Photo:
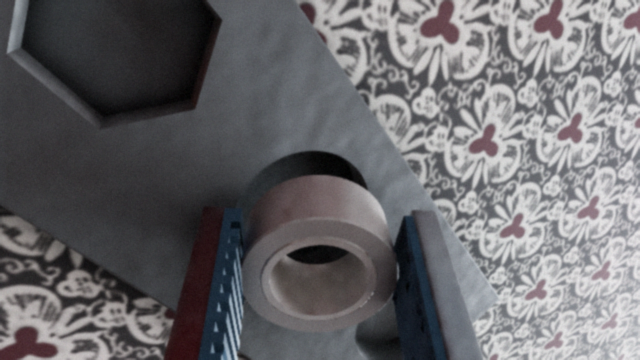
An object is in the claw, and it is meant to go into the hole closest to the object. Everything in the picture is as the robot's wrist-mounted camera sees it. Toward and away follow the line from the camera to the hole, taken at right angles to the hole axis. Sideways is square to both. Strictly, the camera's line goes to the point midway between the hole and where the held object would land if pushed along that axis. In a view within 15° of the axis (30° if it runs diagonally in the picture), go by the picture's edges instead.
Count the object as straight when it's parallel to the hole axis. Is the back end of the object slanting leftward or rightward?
It slants leftward.
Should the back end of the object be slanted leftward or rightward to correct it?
It should be slanted rightward.
